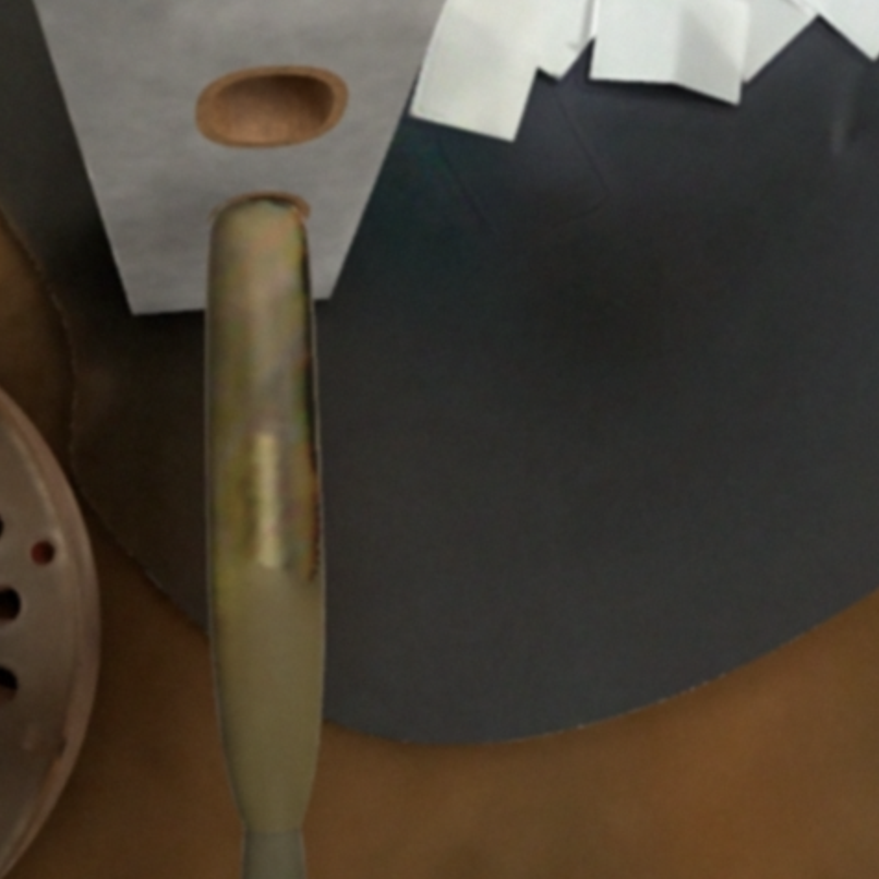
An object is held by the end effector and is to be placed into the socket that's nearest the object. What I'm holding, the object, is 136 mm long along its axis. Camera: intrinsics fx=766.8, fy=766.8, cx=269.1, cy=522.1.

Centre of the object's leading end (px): x=256, y=210
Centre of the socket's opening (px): x=271, y=110
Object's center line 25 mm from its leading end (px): x=261, y=420
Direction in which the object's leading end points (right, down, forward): [-0.02, -1.00, 0.02]
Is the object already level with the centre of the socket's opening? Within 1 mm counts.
No
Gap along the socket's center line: 7.8 mm
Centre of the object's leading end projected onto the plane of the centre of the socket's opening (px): x=249, y=148
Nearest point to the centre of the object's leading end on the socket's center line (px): x=279, y=177
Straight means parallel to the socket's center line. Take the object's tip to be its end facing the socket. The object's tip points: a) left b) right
b
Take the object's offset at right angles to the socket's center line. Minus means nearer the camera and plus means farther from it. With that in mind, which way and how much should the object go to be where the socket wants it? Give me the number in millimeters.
-6.9 mm
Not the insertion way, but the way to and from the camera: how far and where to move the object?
6.9 mm closer to the camera
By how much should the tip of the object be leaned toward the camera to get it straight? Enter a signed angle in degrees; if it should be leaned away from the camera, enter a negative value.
-3°
